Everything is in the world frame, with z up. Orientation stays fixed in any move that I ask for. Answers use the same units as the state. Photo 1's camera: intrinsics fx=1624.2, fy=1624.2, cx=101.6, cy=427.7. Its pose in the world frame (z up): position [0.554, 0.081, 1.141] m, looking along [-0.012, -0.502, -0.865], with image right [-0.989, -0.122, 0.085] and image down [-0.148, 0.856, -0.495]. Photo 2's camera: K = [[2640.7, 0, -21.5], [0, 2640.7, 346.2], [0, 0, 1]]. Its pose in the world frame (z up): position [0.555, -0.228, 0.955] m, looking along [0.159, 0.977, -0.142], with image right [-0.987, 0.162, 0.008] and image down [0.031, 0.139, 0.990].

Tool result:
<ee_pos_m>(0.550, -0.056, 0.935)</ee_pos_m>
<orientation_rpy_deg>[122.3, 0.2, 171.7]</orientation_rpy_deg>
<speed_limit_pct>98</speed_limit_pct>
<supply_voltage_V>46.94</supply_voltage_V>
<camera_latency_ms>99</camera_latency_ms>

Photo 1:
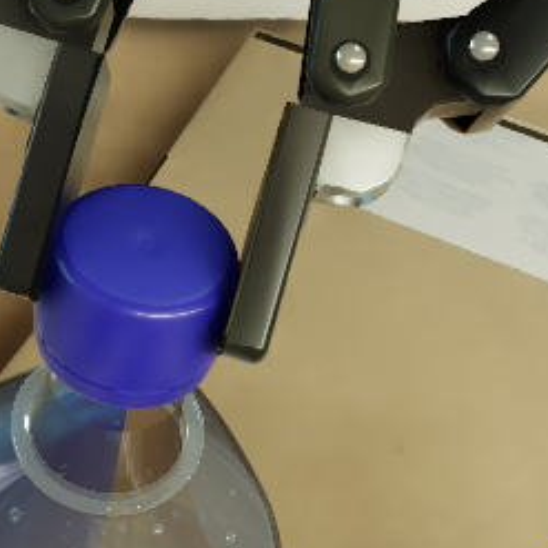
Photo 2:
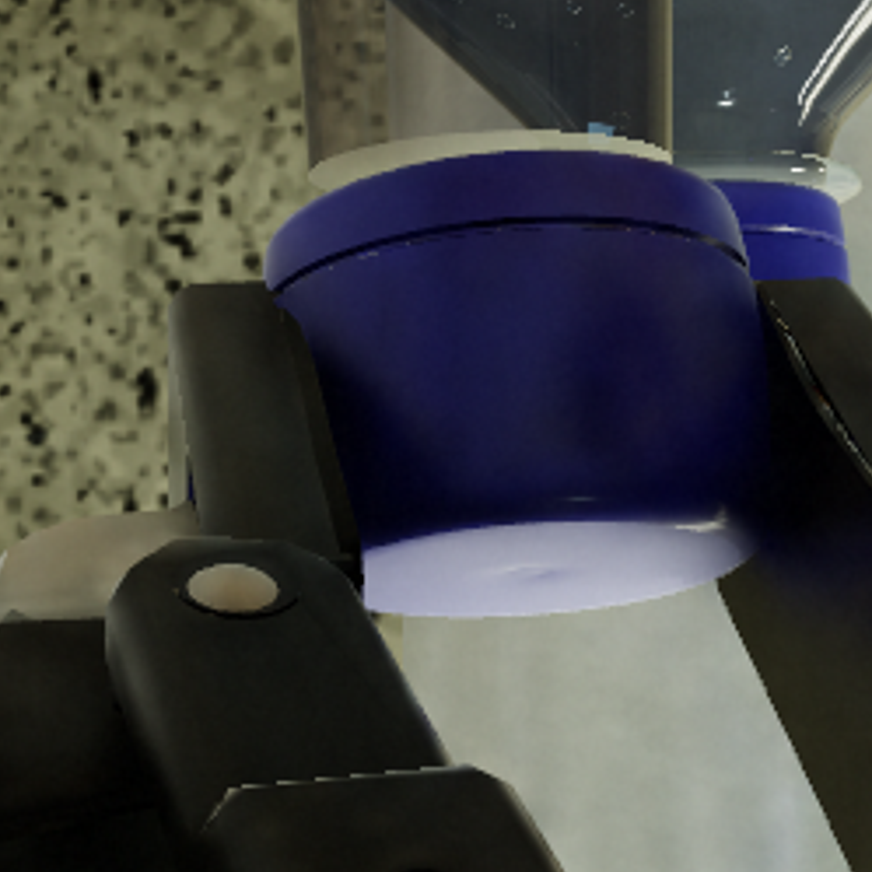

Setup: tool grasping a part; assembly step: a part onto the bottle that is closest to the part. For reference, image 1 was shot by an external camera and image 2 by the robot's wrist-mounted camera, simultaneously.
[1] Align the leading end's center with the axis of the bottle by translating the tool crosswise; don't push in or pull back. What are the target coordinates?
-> (0.550, -0.053, 0.935)
